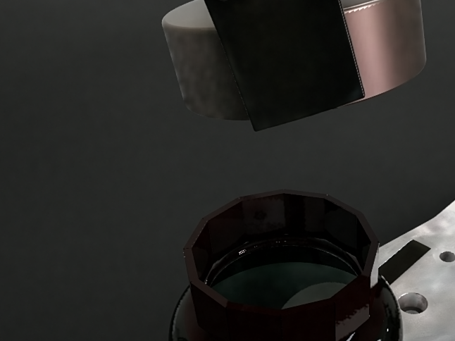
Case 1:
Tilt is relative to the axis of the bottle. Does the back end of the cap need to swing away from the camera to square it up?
No
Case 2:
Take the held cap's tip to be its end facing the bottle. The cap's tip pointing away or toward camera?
toward
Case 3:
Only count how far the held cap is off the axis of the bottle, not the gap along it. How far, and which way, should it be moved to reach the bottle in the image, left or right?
7.5 mm left
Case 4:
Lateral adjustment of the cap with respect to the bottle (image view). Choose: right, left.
Left
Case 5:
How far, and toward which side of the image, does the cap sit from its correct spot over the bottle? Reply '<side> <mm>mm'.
right 7.5mm
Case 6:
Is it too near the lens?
No
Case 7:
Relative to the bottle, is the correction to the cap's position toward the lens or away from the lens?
Toward the lens
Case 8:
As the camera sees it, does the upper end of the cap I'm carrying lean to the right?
No
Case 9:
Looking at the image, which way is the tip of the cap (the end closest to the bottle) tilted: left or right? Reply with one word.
right
